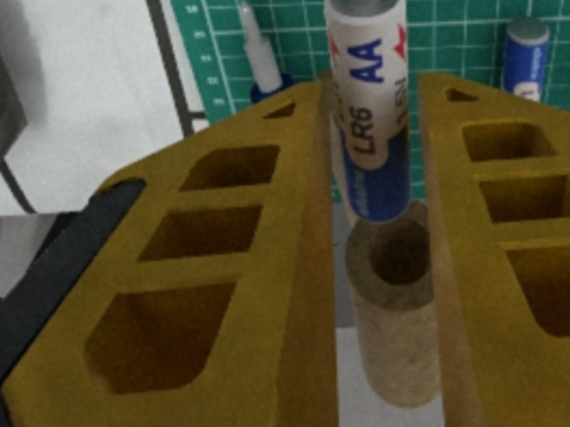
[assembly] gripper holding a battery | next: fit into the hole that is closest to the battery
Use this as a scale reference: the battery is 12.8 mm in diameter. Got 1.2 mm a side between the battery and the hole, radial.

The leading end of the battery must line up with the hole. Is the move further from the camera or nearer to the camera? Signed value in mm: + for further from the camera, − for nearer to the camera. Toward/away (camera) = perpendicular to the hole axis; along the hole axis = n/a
2.0
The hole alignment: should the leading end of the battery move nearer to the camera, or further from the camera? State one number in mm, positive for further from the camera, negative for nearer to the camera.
2.0
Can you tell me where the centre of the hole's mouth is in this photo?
[400, 250]
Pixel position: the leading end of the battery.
[380, 197]
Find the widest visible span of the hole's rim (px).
68 px
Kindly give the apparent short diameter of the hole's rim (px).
66 px
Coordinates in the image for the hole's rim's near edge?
[404, 285]
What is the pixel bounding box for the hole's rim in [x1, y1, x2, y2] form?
[368, 218, 433, 285]
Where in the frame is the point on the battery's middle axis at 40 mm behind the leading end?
[368, 42]
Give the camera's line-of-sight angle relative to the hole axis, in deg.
29°
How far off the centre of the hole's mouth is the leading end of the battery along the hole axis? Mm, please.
23.3 mm
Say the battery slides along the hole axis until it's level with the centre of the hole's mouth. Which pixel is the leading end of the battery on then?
[386, 260]
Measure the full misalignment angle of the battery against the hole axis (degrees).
1°
